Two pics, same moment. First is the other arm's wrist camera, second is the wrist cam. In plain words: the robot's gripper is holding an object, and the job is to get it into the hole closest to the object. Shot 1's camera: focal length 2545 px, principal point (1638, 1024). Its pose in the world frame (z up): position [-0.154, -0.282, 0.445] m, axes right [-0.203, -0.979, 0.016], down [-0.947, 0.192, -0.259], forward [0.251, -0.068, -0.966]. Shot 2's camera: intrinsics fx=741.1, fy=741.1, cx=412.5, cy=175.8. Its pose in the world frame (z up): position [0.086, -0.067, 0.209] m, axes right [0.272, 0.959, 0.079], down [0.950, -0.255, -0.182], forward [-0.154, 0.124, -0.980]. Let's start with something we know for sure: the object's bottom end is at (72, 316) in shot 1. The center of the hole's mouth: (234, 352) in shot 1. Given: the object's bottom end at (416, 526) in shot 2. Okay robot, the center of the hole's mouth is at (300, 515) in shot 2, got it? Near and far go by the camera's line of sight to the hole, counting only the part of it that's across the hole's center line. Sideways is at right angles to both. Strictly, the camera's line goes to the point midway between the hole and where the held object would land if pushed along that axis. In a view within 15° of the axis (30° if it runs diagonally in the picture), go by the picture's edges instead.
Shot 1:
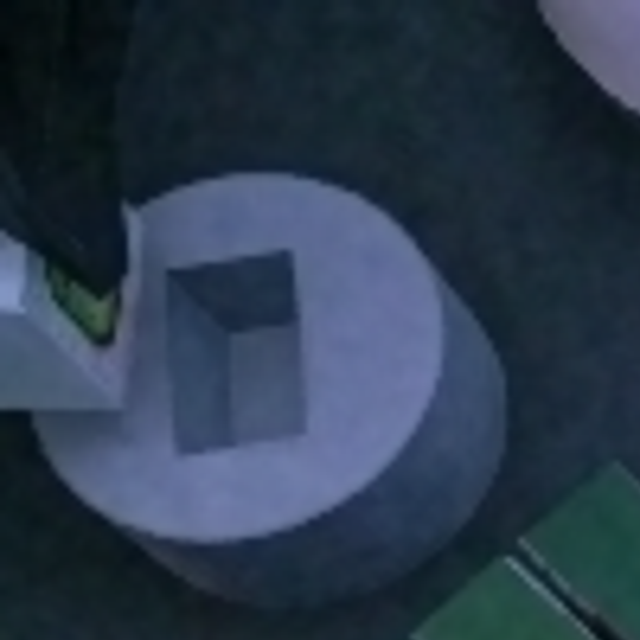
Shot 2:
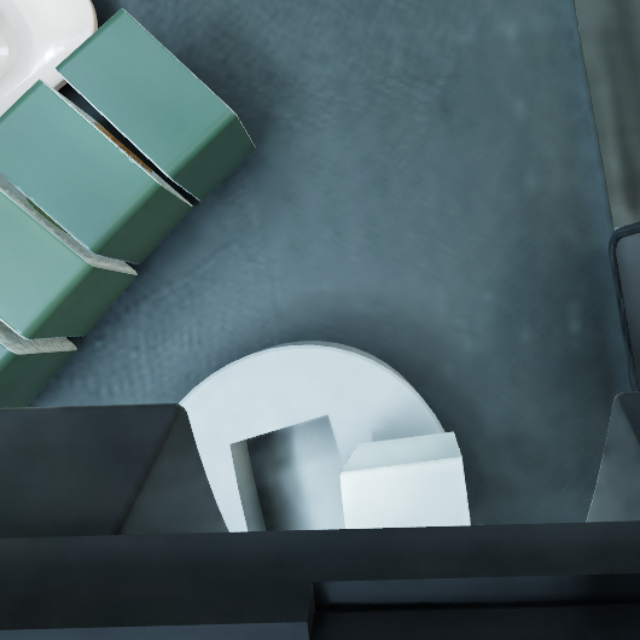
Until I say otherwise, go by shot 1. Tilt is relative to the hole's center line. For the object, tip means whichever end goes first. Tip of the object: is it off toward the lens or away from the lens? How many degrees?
Away from the lens, 5°
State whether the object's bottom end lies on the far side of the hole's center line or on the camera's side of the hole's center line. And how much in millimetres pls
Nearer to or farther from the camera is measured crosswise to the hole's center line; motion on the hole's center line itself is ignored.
far side, 20.2 mm
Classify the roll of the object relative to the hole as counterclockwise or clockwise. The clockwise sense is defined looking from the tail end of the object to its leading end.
clockwise
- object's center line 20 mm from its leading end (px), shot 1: (14, 258)
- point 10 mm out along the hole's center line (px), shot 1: (205, 322)
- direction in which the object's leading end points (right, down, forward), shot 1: [-0.11, 0.22, 0.97]
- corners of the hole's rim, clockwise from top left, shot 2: (227, 444), (329, 413), (373, 586), (268, 622)
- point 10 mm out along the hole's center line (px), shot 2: (296, 527)
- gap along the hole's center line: 7.3 mm
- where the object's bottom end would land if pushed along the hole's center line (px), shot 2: (413, 516)
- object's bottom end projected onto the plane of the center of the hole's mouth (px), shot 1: (96, 337)
